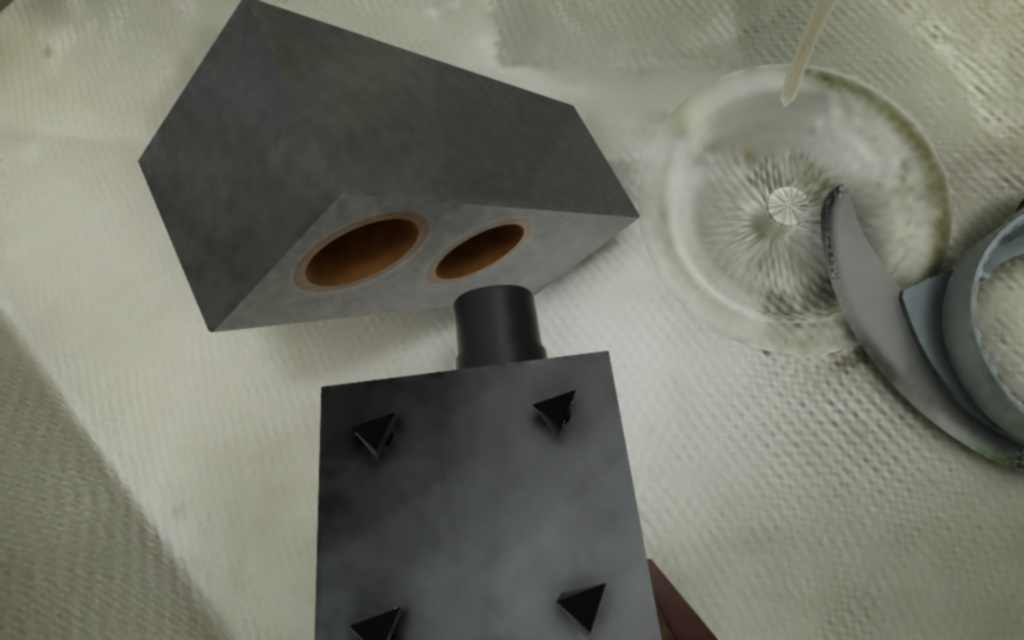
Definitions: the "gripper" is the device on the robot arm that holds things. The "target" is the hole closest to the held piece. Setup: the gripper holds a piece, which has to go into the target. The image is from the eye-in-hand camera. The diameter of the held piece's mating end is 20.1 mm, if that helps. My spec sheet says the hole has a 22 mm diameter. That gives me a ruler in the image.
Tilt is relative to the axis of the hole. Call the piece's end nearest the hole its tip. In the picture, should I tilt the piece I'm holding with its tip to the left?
Yes
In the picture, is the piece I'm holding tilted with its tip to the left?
No
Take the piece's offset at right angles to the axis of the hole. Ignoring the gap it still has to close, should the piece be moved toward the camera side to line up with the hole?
No
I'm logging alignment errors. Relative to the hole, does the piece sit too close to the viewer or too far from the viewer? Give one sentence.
It sits too close to the viewer.
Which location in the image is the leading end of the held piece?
[493, 296]
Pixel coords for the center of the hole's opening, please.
[480, 252]
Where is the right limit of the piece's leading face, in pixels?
[533, 290]
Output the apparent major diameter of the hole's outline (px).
99
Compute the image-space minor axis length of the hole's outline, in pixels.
32
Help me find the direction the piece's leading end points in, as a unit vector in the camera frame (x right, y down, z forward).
[-0.12, -0.96, 0.25]
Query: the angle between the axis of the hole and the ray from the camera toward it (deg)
71
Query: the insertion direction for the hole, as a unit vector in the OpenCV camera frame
[-0.46, -0.86, 0.23]
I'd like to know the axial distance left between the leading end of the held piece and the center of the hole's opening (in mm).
12
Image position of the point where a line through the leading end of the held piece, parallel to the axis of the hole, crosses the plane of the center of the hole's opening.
[469, 250]
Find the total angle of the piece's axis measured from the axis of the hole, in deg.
20
